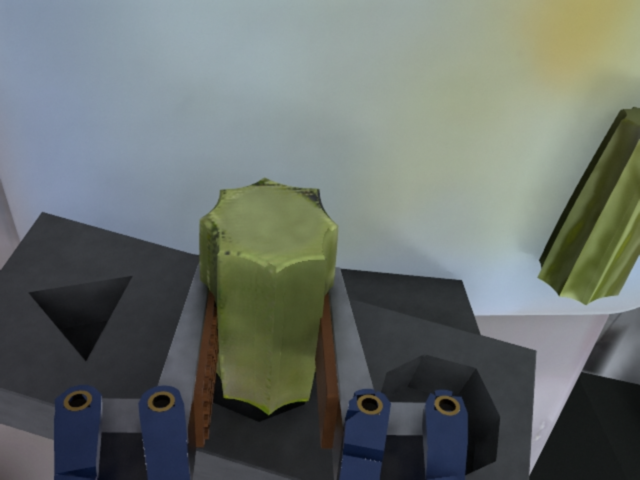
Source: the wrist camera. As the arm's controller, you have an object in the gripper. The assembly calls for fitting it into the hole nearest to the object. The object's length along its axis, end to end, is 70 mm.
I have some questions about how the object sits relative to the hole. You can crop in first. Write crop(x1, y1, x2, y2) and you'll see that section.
crop(70, 90, 460, 480)
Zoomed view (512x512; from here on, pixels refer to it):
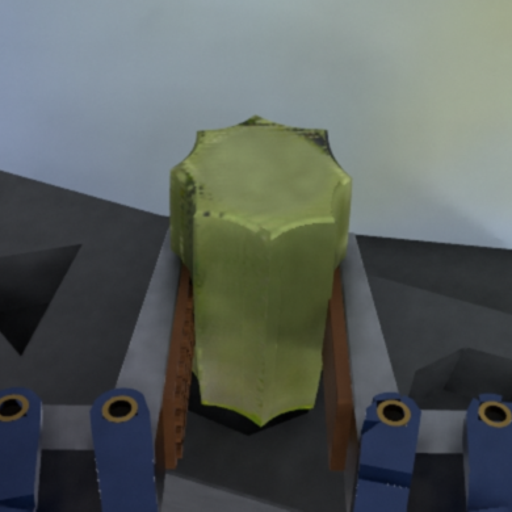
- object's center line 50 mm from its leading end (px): (264, 235)
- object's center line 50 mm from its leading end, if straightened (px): (266, 264)
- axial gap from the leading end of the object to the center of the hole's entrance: 3.3 mm

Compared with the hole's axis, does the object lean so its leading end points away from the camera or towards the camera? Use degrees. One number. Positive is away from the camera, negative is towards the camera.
-9

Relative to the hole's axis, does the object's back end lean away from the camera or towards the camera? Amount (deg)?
away, 9 deg
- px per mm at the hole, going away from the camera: 3.4
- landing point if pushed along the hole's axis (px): (258, 368)
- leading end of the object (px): (258, 363)
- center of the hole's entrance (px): (246, 353)
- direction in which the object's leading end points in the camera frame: [-0.08, 0.72, 0.69]

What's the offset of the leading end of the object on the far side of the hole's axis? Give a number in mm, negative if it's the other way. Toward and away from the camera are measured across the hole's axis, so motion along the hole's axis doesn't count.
-4.3

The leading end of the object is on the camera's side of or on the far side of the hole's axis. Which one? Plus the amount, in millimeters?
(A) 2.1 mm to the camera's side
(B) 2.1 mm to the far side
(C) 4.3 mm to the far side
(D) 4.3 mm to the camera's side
D
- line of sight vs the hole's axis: 26 deg

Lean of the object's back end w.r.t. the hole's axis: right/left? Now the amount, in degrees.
left, 1 deg
